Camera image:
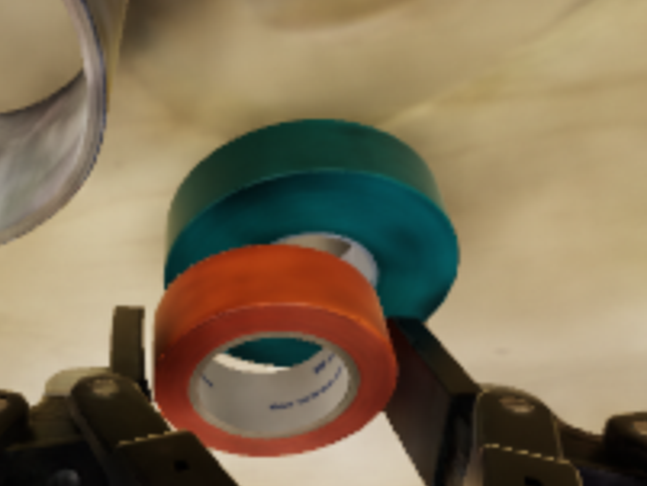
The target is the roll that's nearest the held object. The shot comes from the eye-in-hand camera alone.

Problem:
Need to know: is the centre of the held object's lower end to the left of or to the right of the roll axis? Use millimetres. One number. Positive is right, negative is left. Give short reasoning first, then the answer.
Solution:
Leading end at [264, 326], roll at [306, 283]
Gap along the axis ≈ 16.8 mm
Pushed straight on, it lands at [260, 275]
Its miss has a component of 45.5 px left
Scale that way ≈ 4.04 px/mm
Offset = 45.5 / 4.04 = 11.3 mm
Answer: -11.3

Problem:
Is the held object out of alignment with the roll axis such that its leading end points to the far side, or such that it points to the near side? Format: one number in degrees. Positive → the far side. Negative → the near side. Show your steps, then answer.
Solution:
Leading end at [264, 326]
10 mm back along its center line: [268, 358]
If it were straight, that would be at [266, 360]
The difference has a component of 1.9 px to the near side
At about 2.65 px/mm, that's 1.9 / 2.65 = 0.7 mm
Its tail end leans asin(0.7 / 10) = 4° that way, so its leading end points to the far side
Answer: 4

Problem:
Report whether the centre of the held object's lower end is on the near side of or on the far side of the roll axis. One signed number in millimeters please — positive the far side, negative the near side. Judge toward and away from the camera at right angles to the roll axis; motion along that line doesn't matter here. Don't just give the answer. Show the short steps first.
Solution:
Leading end at [264, 326], roll at [306, 283]
Gap along the axis ≈ 16.8 mm
Pushed straight on, it lands at [260, 275]
Its miss has a component of 12.9 px to the near side
Scale that way ≈ 2.67 px/mm
Offset = 12.9 / 2.67 = 4.8 mm
Answer: -4.8

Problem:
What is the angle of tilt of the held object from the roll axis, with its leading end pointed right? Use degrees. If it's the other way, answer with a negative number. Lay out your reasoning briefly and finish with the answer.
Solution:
Leading end at [264, 326]
10 mm back along its center line: [268, 358]
If it were straight, that would be at [266, 360]
The difference has a component of 2.2 px right
At about 4.47 px/mm, that's 2.2 / 4.47 = 0.5 mm
Its tail end leans asin(0.5 / 10) = 3° that way, so its leading end points left
Answer: -3

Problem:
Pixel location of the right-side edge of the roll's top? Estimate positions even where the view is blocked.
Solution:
[461, 268]

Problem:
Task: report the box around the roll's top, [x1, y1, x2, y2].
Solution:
[164, 170, 458, 368]

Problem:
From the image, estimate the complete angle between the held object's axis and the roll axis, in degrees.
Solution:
5
